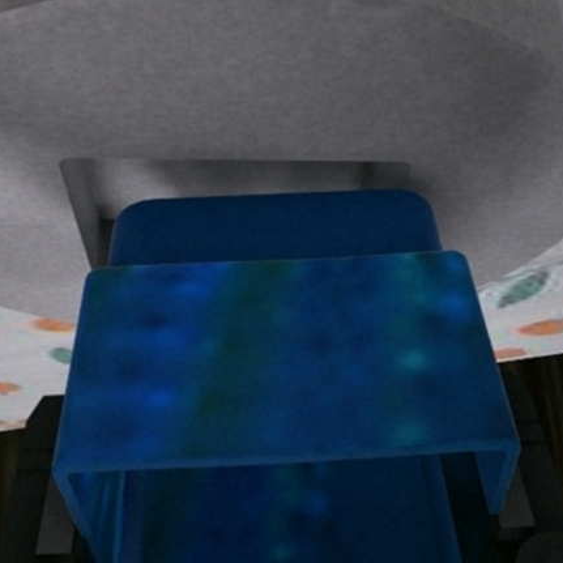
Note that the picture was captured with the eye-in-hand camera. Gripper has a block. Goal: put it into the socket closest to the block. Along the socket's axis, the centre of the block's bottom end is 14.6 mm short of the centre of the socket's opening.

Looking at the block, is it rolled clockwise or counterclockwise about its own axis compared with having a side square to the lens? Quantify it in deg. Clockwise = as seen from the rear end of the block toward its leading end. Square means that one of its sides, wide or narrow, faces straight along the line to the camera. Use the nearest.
1 deg clockwise
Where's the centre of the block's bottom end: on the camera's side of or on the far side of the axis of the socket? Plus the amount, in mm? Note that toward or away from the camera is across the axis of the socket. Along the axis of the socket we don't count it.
2.3 mm to the far side
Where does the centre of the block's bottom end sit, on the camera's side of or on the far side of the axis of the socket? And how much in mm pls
2.3 mm to the far side
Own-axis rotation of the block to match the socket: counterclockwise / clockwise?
clockwise
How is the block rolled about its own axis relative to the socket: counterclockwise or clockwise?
counterclockwise
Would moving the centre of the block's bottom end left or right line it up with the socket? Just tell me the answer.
left
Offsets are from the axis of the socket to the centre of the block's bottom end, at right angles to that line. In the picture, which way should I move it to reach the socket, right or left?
left
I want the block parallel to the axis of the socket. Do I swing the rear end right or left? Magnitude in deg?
0 deg
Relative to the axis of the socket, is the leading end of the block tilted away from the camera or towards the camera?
away
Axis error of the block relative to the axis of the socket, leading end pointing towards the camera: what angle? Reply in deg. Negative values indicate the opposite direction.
-23
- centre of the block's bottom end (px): (277, 303)
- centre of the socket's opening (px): (233, 233)
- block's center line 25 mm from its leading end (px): (282, 407)
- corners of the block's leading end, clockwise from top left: (105, 199), (439, 185), (407, 381), (152, 394)
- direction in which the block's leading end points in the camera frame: [-0.05, -0.73, 0.68]
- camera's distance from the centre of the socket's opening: 16.4 cm
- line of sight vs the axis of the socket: 66 deg
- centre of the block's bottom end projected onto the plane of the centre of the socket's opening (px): (274, 236)
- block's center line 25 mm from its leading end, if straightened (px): (282, 427)
